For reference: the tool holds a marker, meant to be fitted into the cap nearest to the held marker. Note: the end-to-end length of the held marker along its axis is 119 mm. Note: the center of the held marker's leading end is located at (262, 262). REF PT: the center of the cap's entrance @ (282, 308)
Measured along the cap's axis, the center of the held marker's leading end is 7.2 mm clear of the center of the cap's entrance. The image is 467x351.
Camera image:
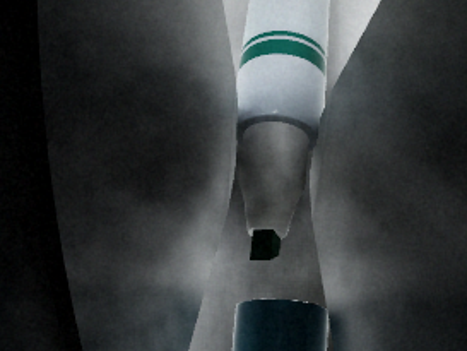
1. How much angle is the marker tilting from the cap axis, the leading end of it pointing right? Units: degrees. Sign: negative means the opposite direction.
-1
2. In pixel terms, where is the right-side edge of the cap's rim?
(323, 311)
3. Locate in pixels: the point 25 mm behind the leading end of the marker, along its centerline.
(275, 128)
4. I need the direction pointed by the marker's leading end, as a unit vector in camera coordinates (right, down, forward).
[-0.07, 0.84, -0.54]
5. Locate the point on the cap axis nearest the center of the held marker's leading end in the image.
(285, 264)
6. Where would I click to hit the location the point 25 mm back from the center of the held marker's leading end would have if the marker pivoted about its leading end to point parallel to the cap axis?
(274, 128)
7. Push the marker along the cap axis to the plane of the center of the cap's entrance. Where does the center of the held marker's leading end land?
(259, 307)
